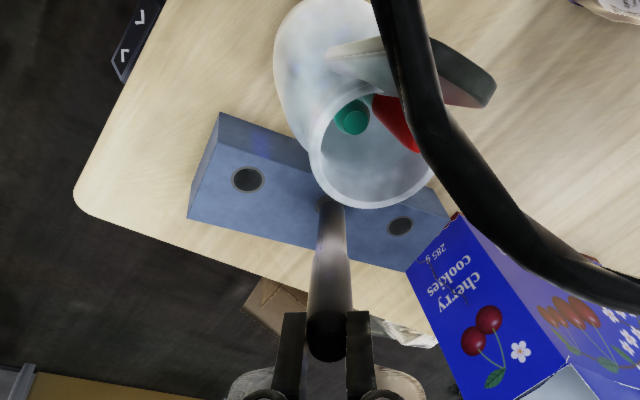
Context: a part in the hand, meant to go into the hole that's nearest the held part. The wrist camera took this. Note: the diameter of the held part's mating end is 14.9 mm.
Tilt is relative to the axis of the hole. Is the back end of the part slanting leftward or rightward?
It slants leftward.
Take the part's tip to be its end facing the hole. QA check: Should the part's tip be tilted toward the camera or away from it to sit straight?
The tip should be tilted 22° toward the camera.
